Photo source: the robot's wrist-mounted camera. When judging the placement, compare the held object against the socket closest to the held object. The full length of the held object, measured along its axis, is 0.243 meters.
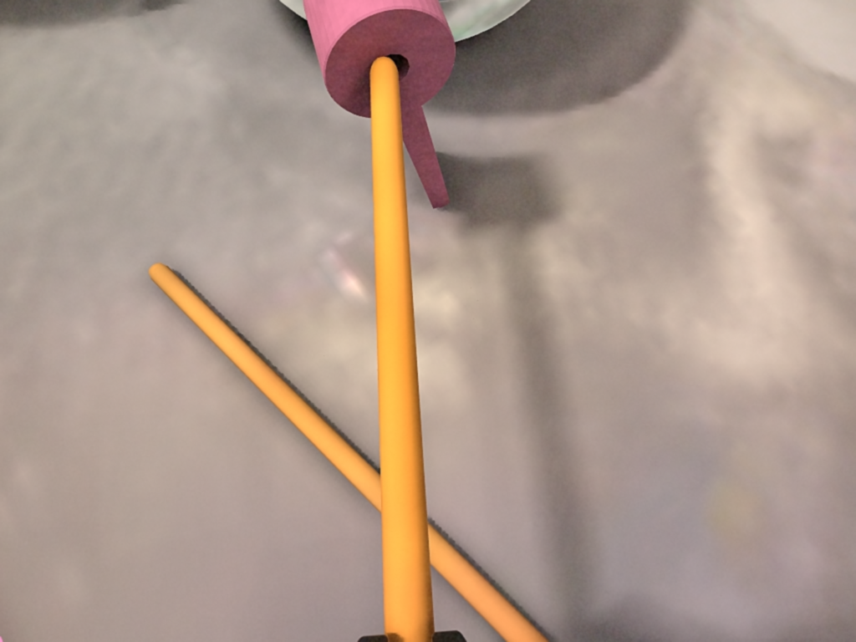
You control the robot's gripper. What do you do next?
Tilt the held object's rear end 11° right and 5° to the far side, pivoting on its leading end. Move the held object 1.4 mm right and 3.5 mm to the far side. Then slide it straight in.
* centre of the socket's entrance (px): [391, 69]
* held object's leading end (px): [383, 66]
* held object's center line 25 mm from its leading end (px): [387, 150]
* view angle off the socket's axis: 45°
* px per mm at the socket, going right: 4.2
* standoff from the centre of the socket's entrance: 1.7 mm
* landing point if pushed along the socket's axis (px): [382, 60]
